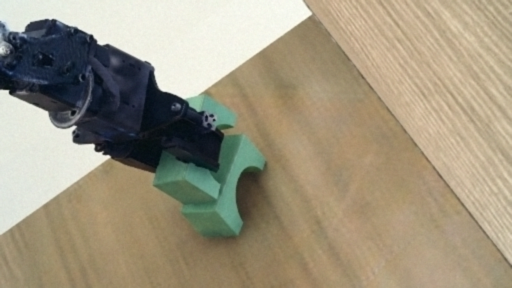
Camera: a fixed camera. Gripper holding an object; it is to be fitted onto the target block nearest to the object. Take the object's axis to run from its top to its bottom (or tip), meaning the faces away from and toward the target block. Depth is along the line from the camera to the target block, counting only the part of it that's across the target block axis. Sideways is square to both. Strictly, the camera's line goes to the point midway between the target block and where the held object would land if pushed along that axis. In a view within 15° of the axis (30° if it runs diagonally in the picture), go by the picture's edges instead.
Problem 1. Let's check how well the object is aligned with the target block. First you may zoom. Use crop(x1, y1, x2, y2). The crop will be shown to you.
crop(150, 100, 290, 240)
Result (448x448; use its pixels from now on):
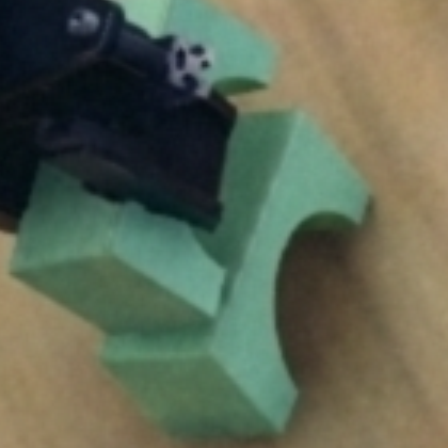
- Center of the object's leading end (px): (196, 191)
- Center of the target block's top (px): (196, 230)
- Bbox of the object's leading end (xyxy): [111, 45, 280, 338]
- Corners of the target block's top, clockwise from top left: (186, 113), (301, 104), (208, 353), (90, 358)
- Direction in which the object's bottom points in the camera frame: [0.67, 0.43, 0.61]
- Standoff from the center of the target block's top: 8.1 mm
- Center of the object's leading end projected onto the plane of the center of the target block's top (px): (216, 215)
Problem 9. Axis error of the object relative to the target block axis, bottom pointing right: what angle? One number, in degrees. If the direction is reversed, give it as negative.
+14
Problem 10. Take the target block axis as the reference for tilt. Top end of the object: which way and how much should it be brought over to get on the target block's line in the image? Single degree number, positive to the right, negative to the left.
14°
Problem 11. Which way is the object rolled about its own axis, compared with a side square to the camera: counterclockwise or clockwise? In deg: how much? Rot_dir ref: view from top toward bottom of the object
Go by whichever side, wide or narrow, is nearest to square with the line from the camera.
Counterclockwise, 29°
